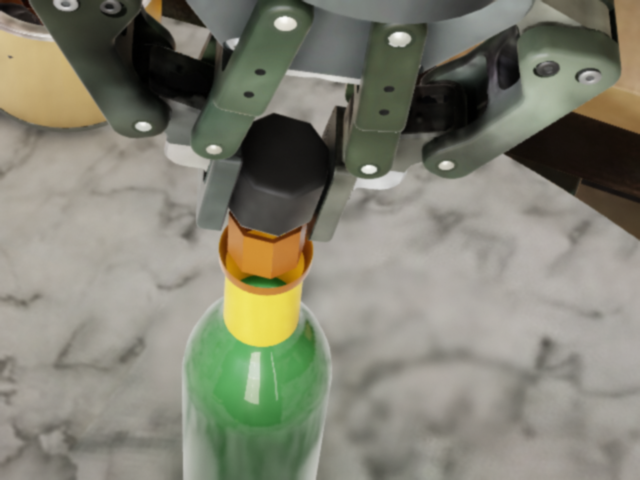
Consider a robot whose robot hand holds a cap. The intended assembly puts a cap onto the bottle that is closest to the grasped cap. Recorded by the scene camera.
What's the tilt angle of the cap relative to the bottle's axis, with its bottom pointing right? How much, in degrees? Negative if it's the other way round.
-8.2

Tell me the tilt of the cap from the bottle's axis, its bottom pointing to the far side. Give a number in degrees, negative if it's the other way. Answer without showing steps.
2.7

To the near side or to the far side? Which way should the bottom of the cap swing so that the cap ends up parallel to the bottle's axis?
near side
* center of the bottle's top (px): (268, 210)
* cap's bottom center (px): (268, 196)
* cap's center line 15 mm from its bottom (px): (278, 166)
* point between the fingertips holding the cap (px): (262, 205)
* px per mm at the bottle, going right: 3.6
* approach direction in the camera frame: [-0.07, 0.56, 0.83]
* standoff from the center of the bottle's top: 6.2 mm
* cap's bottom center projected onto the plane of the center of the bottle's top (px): (267, 209)
